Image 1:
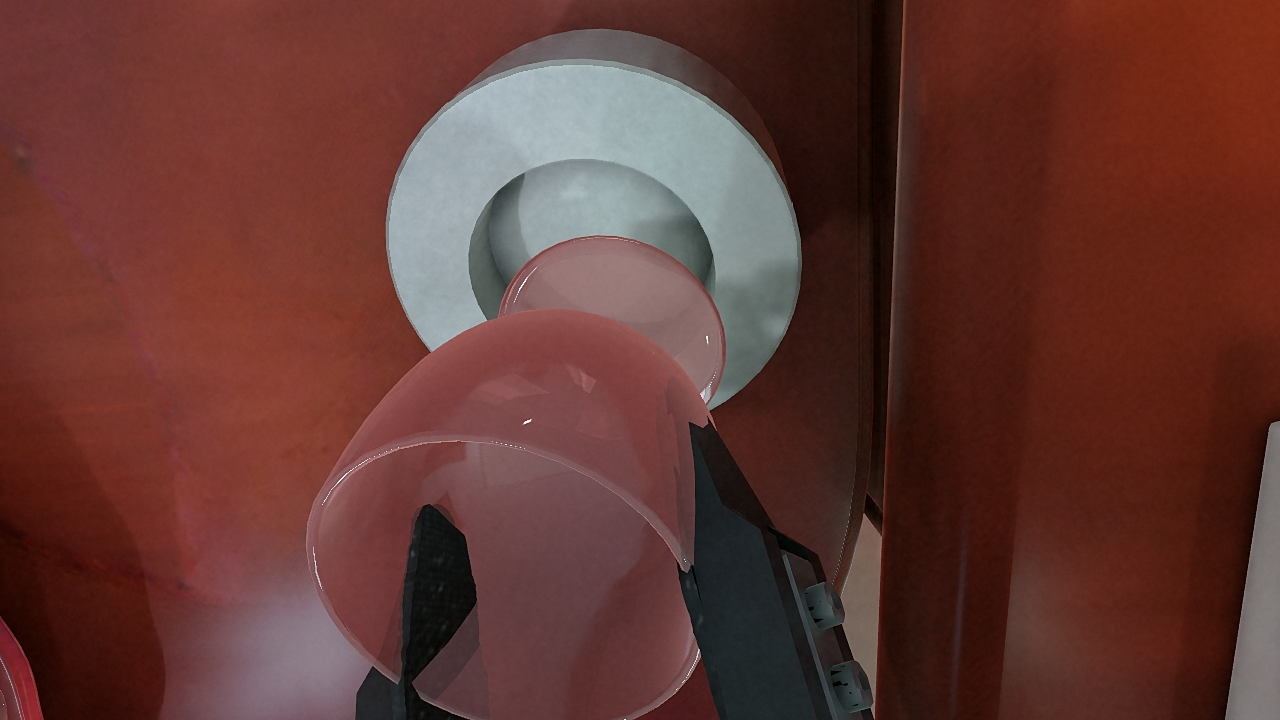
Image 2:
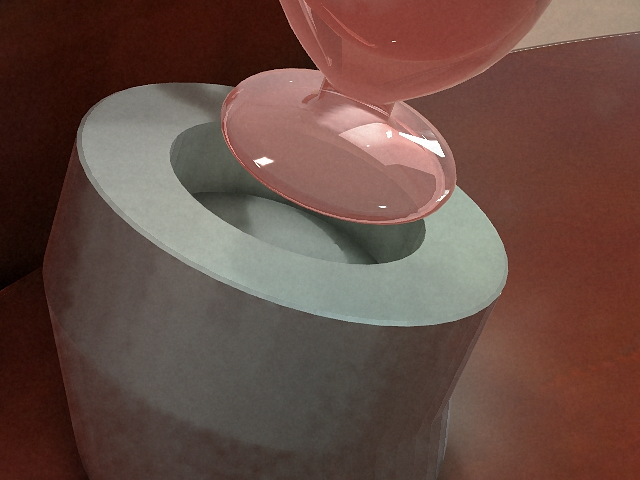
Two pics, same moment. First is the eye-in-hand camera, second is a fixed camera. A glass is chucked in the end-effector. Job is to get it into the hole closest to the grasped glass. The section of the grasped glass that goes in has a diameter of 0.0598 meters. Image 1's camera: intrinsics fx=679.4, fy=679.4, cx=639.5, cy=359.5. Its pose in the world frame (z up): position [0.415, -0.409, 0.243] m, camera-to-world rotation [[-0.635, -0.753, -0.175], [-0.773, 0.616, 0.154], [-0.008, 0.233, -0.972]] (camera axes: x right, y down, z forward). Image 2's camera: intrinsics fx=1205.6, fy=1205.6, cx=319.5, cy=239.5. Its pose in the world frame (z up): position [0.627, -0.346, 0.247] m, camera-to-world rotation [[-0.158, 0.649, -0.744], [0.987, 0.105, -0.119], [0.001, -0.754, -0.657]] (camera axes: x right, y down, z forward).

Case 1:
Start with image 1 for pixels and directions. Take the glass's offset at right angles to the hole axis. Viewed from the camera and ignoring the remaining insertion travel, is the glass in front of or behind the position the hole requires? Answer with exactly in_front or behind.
behind
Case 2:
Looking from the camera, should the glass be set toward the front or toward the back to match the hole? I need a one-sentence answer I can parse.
It should be set toward the front.
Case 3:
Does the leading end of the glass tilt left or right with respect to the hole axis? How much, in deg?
Right, 6°
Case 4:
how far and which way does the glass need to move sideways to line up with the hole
8.6 mm left
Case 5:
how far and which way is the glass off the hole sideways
8.6 mm right
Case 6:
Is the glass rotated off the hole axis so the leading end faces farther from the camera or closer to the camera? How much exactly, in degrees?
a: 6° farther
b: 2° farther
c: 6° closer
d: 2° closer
a
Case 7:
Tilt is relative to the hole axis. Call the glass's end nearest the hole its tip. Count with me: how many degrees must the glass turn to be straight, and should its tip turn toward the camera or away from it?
6 degrees, toward the camera.
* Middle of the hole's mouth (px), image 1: (591, 280)
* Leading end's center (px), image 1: (611, 343)
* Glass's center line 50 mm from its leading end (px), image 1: (563, 455)
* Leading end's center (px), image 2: (337, 150)
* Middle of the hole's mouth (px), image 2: (300, 187)
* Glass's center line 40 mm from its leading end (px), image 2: (388, 8)
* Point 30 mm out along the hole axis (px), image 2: (342, 74)
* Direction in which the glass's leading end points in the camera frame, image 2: [-0.28, 0.76, 0.59]
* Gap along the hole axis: 5.8 mm
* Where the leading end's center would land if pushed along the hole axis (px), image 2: (329, 170)
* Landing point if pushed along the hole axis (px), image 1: (613, 331)
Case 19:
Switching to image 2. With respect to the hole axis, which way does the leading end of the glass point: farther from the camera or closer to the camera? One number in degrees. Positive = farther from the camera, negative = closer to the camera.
9
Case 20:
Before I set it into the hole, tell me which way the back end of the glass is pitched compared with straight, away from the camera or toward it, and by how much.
Toward the camera by 9°
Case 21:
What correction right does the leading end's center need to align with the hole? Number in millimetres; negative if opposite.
-5.3
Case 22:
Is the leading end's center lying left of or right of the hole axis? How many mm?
Right, 5.3 mm
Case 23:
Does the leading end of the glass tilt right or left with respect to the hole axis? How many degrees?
Right, 1°
